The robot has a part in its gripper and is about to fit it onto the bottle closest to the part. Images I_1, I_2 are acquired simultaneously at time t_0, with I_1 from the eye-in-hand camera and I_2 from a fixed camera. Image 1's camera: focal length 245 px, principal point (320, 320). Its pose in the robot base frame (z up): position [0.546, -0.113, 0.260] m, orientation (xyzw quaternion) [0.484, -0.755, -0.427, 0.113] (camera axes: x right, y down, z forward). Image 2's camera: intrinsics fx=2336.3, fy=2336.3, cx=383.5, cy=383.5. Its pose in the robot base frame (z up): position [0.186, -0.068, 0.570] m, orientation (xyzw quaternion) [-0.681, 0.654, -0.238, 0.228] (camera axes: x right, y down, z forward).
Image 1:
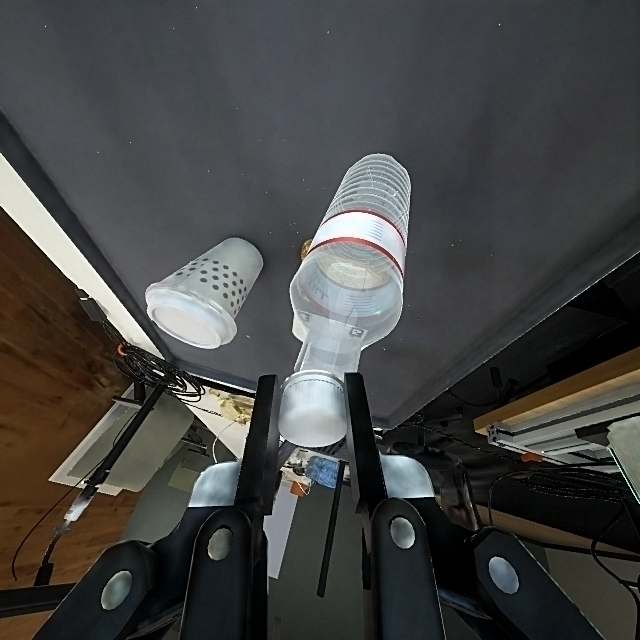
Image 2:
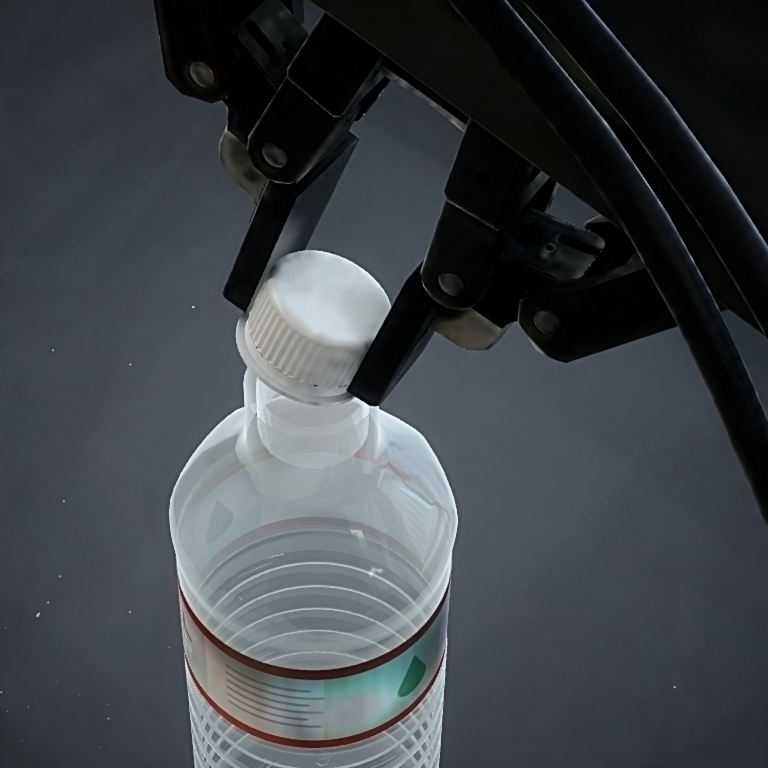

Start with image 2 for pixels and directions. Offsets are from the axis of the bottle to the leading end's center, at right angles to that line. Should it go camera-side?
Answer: Yes.
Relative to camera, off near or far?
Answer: Far
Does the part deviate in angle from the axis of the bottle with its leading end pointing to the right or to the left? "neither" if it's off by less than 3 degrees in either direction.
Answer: Left
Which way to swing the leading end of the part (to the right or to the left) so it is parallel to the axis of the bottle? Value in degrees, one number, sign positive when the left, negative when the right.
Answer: -21
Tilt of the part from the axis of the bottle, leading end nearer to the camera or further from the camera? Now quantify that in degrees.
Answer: 6 degrees nearer
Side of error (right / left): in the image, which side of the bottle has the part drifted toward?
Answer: Left
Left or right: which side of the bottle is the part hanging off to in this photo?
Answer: left
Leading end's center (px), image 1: (313, 392)
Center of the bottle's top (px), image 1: (324, 379)
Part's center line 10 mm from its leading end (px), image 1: (313, 413)
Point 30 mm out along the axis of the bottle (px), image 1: (304, 457)
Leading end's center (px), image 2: (301, 354)
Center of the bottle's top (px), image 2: (313, 381)
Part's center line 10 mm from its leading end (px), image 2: (320, 318)
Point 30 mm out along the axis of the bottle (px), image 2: (313, 280)
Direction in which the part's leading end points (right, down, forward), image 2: [-0.38, 0.66, 0.65]
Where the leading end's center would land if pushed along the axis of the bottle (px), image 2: (301, 375)
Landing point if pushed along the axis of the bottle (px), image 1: (317, 378)
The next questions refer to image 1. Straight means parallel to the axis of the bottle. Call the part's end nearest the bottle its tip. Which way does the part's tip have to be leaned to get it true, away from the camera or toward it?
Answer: Toward
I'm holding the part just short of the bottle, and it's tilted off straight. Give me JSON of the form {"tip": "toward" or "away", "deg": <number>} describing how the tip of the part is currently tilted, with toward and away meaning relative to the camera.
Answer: {"tip": "away", "deg": 18}
